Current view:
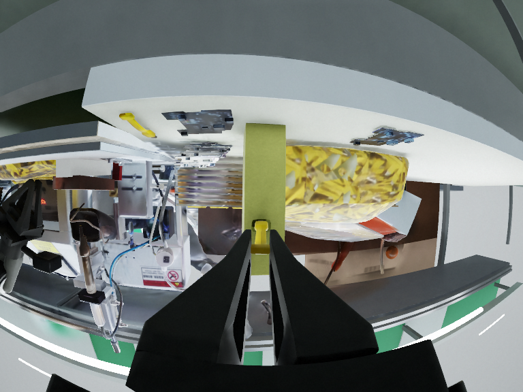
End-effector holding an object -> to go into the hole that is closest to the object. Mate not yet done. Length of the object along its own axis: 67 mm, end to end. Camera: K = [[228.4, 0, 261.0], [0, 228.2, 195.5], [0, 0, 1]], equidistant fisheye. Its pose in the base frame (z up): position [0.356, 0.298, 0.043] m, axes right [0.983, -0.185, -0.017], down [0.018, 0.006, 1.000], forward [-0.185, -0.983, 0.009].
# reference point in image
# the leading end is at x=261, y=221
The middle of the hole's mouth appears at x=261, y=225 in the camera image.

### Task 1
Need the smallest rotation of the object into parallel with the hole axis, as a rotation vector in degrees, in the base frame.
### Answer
[-5, 2, -7]
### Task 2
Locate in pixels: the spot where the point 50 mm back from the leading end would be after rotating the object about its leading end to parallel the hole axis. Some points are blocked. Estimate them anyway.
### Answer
x=272, y=232
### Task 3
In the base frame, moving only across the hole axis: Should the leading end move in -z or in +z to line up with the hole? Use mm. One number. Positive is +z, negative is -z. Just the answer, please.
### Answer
+3.4
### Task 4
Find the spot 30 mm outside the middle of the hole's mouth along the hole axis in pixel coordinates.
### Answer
x=266, y=232
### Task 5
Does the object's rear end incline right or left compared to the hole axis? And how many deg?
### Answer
Left, 7°
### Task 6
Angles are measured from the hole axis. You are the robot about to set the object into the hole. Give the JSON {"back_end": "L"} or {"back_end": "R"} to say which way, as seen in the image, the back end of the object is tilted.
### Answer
{"back_end": "L"}
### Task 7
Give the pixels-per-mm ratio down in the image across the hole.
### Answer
1.3
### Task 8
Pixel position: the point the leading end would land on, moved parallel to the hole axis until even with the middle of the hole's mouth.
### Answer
x=261, y=221
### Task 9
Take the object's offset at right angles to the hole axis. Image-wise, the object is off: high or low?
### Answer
High
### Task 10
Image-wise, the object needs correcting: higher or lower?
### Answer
Lower
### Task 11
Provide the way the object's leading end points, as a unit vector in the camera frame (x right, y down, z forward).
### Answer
[0.01, -0.11, 0.99]
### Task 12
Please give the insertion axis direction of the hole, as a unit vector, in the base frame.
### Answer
[-0.30, -0.95, 0.00]
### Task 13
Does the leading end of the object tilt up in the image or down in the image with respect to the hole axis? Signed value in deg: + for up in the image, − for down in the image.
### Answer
+5
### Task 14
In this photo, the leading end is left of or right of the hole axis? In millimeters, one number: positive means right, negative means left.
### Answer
-0.1
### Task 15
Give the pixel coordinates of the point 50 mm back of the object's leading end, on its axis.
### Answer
x=260, y=241
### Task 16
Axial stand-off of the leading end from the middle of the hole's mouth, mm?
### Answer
Hard to tell from nearly end-on: about 0 to 6 mm. A look from the side would help.
